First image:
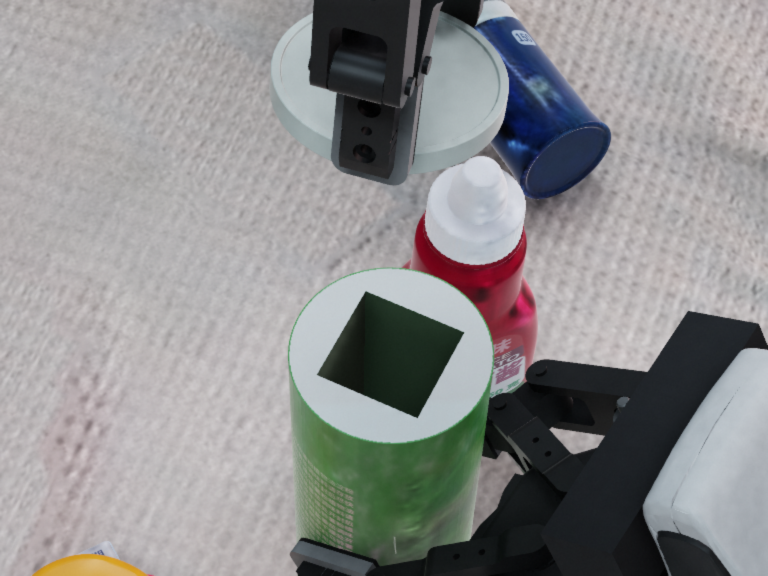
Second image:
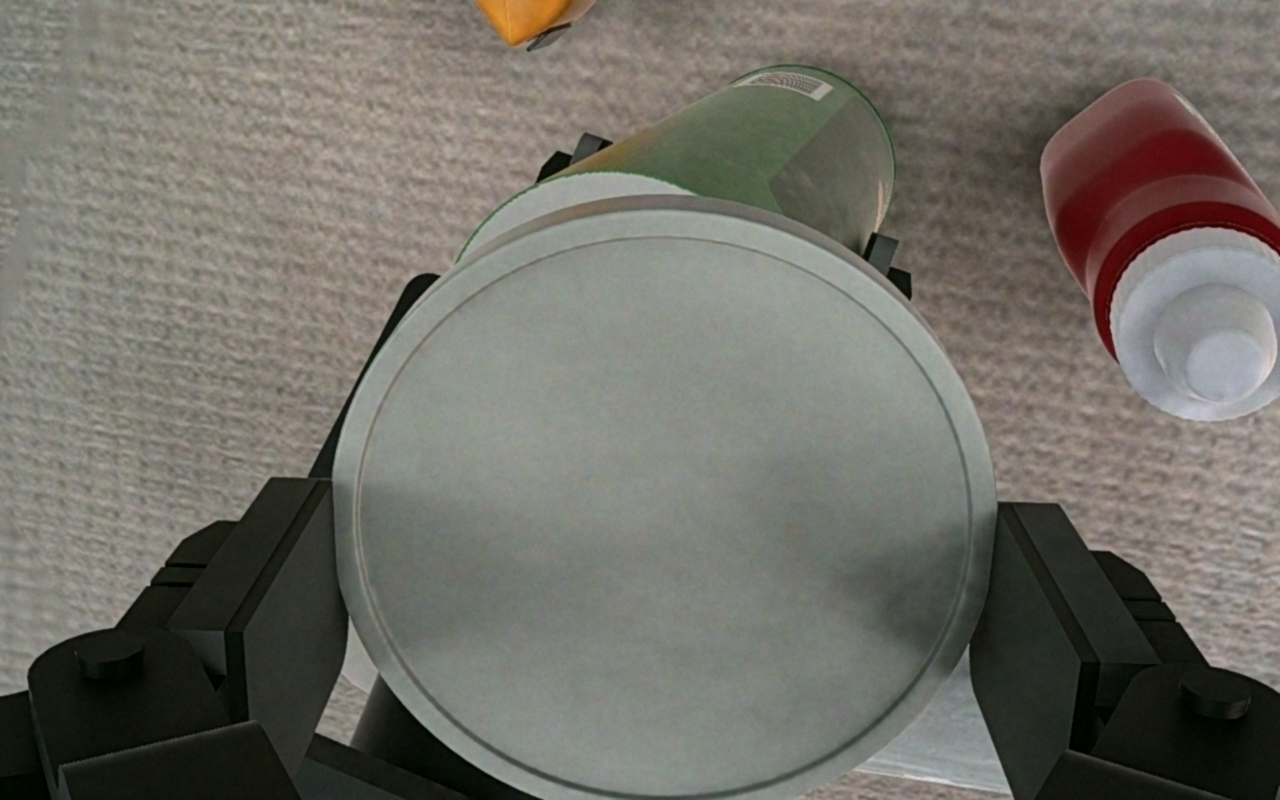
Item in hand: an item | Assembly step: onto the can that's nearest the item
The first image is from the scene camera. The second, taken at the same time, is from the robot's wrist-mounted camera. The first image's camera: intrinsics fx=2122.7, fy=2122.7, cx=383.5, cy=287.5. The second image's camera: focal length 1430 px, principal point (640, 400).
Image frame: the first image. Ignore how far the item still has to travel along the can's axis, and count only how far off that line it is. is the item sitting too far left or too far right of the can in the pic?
too far left

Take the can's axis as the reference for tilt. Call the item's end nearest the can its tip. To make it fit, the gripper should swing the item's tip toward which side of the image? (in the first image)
Right

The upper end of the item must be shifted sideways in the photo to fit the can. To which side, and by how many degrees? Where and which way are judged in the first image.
Left, 3°

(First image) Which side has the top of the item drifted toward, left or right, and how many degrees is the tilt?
Right, 3°

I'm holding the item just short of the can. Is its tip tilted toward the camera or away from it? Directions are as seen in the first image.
Toward the camera.

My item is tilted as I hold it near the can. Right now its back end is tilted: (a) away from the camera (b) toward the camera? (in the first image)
a

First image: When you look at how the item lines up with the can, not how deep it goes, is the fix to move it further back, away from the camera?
No
